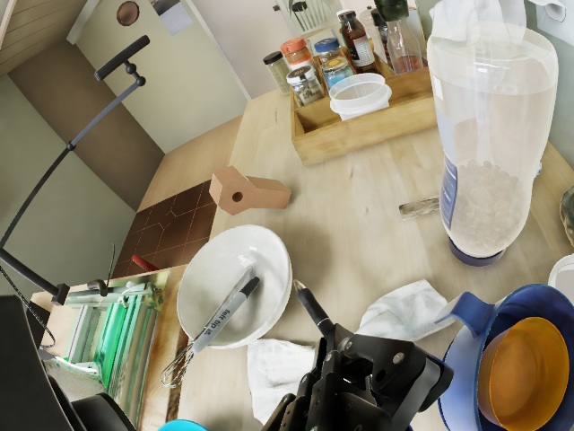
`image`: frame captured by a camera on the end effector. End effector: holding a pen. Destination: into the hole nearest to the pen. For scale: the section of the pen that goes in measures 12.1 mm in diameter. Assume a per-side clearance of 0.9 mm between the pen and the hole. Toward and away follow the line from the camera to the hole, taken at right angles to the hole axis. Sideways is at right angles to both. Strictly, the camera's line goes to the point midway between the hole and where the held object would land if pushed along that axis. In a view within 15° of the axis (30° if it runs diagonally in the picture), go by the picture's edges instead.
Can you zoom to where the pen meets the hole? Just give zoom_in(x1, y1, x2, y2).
zoom_in(160, 160, 370, 370)
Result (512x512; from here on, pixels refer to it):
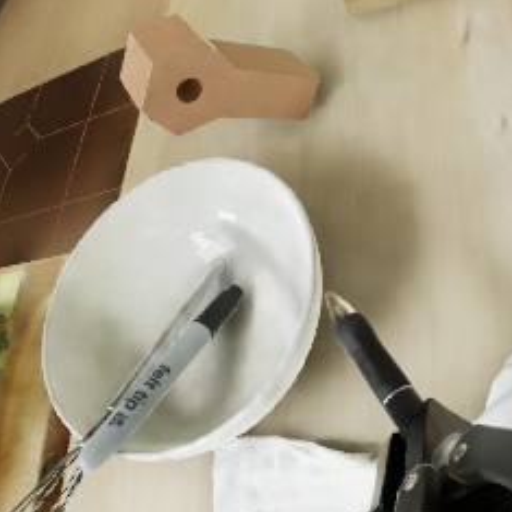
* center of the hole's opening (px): (189, 90)
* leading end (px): (328, 293)
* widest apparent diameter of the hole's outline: 28 px
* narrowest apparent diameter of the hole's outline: 23 px
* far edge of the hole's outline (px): (196, 99)
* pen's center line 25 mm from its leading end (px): (364, 346)
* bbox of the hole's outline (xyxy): [176, 77, 202, 102]
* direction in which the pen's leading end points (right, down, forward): [-0.45, -0.56, 0.70]
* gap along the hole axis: 147 mm
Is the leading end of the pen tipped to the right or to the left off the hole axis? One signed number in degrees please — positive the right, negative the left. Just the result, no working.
4
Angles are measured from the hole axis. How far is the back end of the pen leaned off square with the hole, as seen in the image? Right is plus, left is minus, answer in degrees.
-4°
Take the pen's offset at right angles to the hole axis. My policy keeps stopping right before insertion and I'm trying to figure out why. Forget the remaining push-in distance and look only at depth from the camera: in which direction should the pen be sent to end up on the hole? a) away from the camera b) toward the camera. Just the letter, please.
b
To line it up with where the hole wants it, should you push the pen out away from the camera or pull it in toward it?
Pull in
